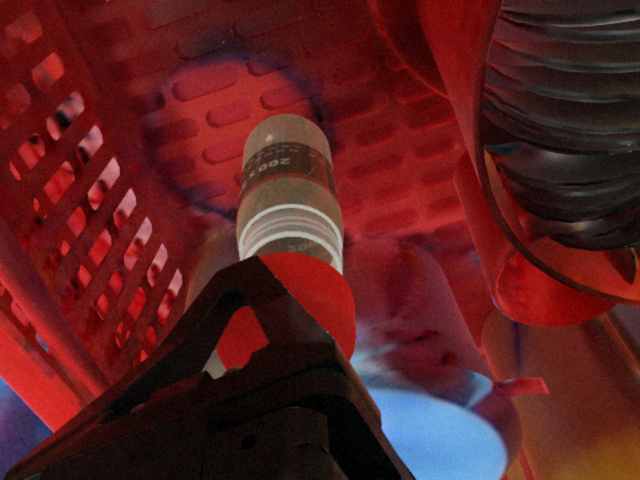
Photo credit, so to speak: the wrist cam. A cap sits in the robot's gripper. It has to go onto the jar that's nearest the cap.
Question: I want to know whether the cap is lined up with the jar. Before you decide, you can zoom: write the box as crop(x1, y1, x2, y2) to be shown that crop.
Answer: crop(160, 170, 400, 410)
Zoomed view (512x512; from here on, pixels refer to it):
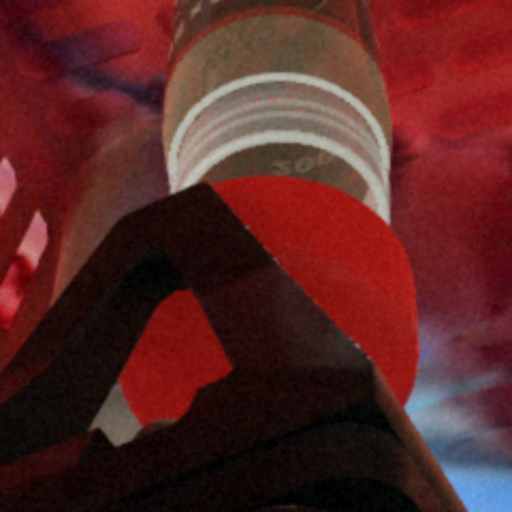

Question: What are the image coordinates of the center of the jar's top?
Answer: (281, 225)

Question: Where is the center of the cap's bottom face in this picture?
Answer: (268, 295)

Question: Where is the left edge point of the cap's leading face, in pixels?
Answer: (121, 298)

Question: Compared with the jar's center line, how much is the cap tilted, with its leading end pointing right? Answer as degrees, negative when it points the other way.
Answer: +1

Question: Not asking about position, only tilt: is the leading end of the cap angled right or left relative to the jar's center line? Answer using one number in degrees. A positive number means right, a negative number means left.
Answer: +1

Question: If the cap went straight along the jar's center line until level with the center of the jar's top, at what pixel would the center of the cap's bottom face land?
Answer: (267, 224)

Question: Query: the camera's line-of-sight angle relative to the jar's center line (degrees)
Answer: 36°

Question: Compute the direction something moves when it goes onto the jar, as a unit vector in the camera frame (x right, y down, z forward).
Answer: [-0.06, -0.55, 0.84]

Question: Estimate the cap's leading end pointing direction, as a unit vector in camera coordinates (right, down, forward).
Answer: [-0.04, -0.55, 0.84]
